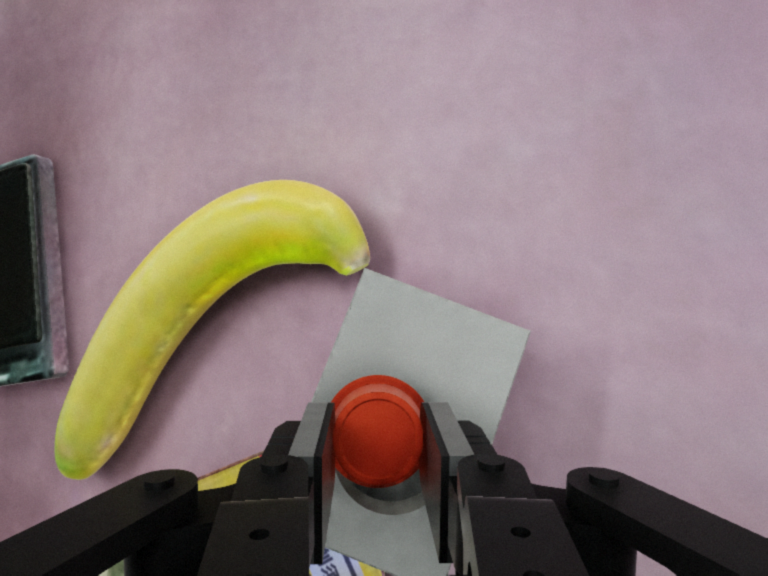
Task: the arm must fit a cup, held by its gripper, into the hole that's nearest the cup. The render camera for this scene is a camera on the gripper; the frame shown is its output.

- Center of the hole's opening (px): [392, 452]
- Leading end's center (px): [377, 430]
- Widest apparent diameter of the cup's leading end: 112 px
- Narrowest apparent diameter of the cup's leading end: 108 px
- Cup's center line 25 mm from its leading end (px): [378, 437]
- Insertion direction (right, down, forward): [-0.01, 0.16, 0.99]
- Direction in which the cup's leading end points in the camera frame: [-0.02, 0.19, 0.98]

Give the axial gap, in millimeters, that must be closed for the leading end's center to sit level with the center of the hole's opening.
Hard to tell when looking along the axis: roughly 0 to 18 mm. A side view would settle it.
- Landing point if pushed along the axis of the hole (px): [377, 428]

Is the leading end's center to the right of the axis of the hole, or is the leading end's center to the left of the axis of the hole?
Left

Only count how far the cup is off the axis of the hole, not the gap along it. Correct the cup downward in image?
Yes

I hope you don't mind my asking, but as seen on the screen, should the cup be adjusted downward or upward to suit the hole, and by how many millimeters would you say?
Downward, 6.6 mm

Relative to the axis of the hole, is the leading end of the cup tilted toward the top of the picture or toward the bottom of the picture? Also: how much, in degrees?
Down, 1.5°

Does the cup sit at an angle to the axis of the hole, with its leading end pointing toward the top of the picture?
No
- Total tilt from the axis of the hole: 1.6°
